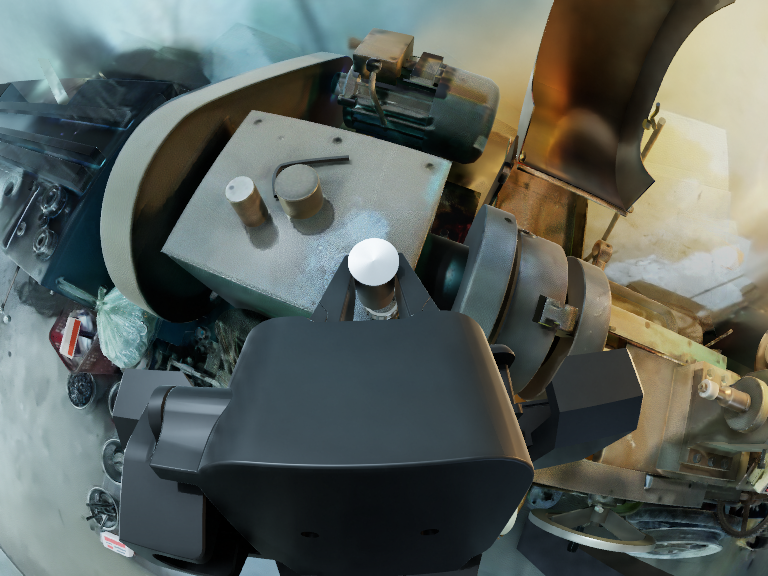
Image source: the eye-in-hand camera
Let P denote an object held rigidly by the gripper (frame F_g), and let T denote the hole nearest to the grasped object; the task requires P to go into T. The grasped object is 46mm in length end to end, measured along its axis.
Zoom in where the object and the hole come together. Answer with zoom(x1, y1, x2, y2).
zoom(300, 220, 450, 370)
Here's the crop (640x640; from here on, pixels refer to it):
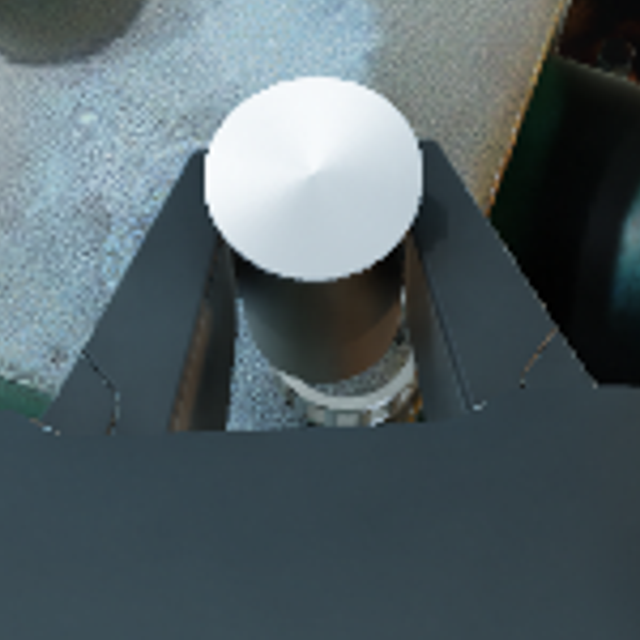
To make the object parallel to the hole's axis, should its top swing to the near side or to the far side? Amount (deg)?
Far side, 0.3°
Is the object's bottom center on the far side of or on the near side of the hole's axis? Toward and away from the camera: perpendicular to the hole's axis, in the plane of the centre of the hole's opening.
Near side
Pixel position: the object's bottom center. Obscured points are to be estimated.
(323, 309)
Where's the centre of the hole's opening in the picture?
(346, 333)
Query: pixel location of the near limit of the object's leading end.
(320, 384)
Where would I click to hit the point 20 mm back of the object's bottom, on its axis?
(319, 258)
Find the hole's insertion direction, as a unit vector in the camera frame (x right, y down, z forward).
[-0.02, 0.31, 0.95]
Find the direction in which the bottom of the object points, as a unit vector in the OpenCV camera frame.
[0.00, 0.30, 0.95]
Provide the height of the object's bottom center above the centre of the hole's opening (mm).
40 mm
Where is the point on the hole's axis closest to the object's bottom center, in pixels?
(351, 246)
